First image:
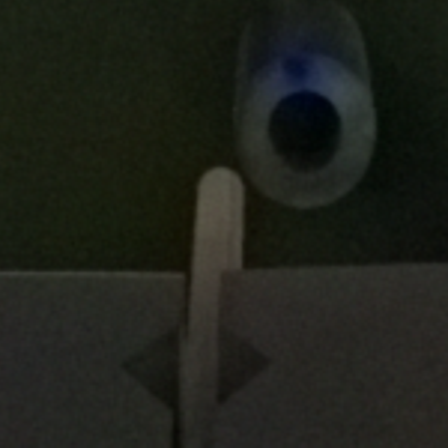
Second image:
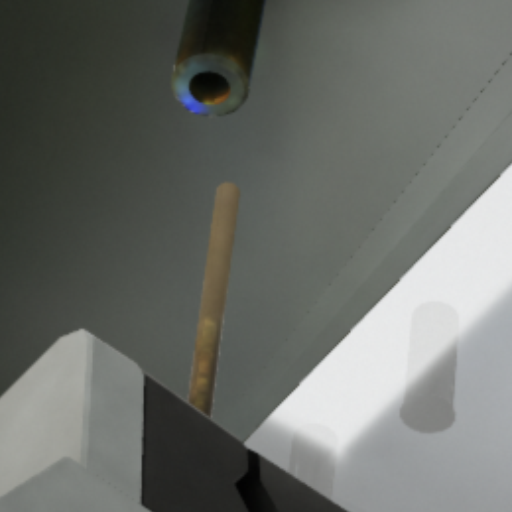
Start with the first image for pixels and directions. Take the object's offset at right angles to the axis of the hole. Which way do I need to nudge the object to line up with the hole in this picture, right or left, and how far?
Right, 4 mm

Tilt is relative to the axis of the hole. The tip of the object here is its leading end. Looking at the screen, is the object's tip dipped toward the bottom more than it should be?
No

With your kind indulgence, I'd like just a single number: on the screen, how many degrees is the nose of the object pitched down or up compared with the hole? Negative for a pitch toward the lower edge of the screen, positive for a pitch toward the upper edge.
+4°
